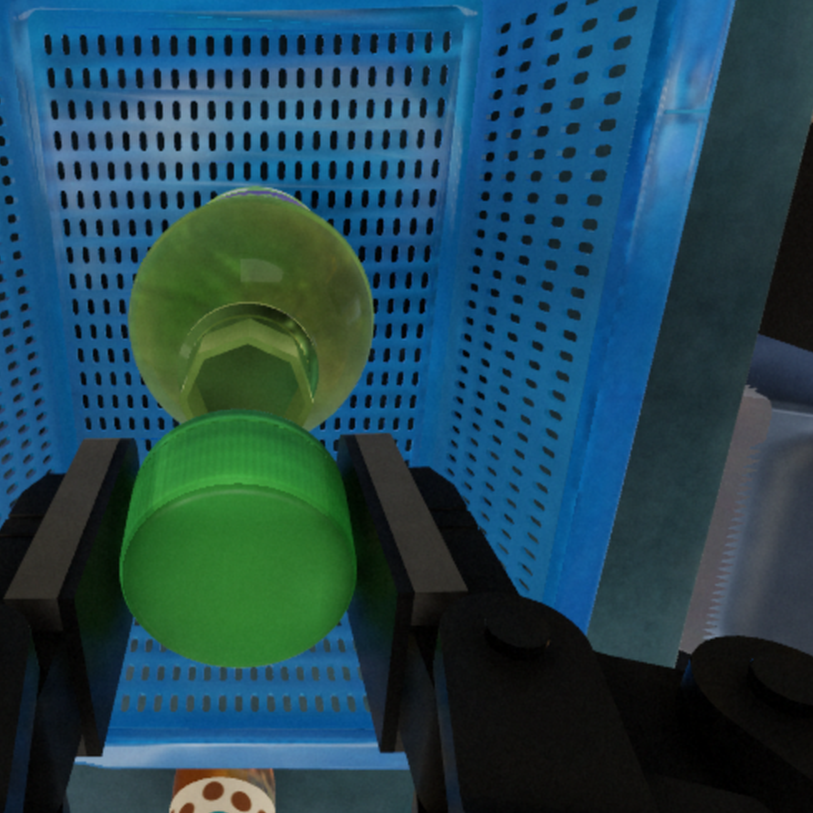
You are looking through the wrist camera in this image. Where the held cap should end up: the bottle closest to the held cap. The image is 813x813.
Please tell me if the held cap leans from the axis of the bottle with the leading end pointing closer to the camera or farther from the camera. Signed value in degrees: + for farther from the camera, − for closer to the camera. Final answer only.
-4.0

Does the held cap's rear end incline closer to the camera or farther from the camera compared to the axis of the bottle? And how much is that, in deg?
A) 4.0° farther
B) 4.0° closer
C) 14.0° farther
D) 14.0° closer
A

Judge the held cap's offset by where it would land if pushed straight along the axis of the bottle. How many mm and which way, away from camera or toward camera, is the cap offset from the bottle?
4.6 mm away from the camera.

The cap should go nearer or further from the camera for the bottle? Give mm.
Nearer, 4.6 mm.

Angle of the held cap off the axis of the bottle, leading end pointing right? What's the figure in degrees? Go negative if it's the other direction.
-1.4

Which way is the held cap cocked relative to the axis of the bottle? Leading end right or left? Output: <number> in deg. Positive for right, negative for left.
-1.4
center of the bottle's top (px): [245, 402]
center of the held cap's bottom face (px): [239, 504]
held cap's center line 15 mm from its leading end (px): [238, 568]
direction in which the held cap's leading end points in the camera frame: [0.00, -0.46, 0.89]
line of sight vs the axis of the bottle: 19.2°
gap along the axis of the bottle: 32.1 mm
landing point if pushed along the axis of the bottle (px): [244, 425]
